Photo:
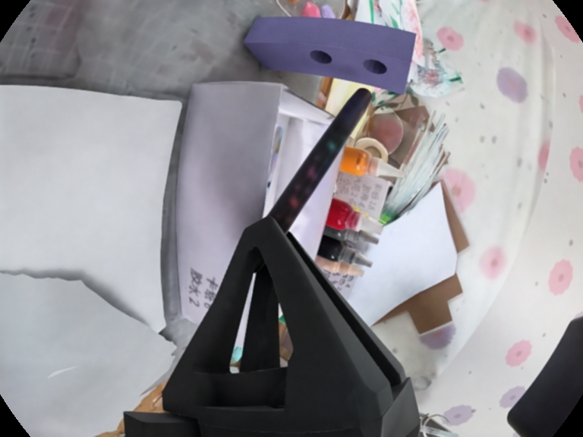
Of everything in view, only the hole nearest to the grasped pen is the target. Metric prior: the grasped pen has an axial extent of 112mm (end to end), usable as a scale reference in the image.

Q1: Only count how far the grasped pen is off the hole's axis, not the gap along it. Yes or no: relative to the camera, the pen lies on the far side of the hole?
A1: Yes
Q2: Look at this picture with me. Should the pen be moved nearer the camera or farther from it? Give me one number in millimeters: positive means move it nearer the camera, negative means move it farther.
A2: +4 mm
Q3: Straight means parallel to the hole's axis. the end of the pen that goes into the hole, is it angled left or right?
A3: right
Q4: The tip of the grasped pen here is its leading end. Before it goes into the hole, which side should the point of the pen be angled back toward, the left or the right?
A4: It should be angled back toward the left.
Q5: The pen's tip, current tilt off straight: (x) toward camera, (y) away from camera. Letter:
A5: y
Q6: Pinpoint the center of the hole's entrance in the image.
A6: x=374, y=66
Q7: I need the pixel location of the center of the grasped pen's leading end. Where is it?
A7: x=366, y=92
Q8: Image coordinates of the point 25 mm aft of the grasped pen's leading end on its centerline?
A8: x=345, y=121
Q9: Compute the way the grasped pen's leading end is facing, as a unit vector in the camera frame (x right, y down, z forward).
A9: [0.55, -0.83, 0.10]
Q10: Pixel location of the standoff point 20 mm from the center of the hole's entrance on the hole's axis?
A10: x=366, y=94
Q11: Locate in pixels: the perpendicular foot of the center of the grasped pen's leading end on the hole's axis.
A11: x=368, y=89
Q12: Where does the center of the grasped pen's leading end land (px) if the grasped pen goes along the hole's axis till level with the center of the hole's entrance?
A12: x=372, y=69
